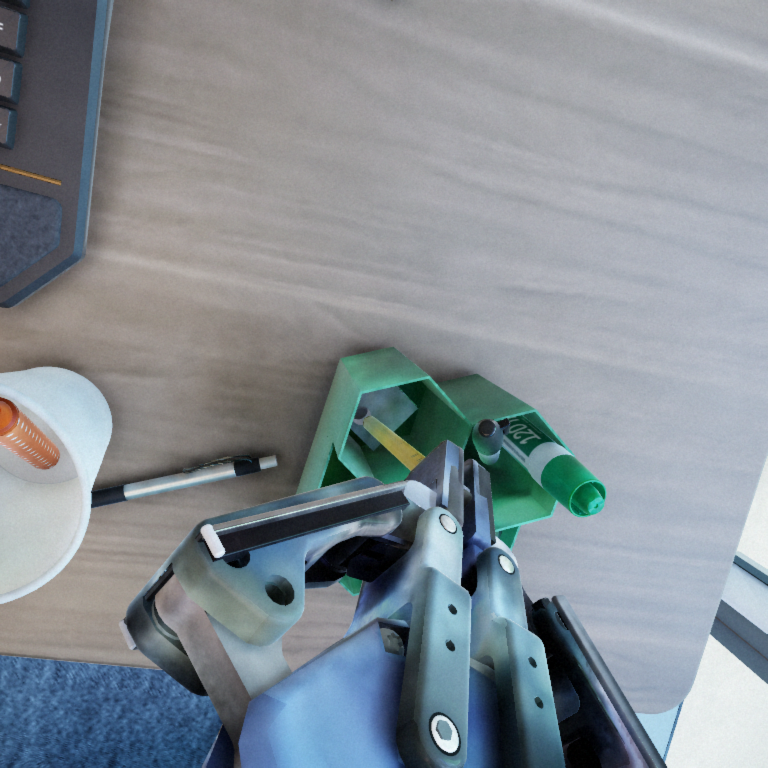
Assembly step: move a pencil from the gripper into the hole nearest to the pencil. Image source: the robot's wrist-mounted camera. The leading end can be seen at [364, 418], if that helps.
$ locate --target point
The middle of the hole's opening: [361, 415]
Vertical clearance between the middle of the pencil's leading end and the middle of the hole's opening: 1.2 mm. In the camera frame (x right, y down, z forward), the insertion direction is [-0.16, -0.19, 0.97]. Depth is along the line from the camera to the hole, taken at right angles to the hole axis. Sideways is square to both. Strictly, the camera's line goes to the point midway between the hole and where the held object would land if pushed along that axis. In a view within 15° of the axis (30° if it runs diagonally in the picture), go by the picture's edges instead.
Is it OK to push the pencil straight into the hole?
Not yet. Swing the pencil's back end 5° left and 3° to the far side, pivoting on its leading end. Shift the pencil 1.5 mm to the near side. Then push it straight in.
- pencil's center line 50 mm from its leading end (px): [385, 436]
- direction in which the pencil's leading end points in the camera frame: [-0.21, -0.10, 0.97]
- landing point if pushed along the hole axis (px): [363, 417]
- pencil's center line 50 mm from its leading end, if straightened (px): [379, 445]
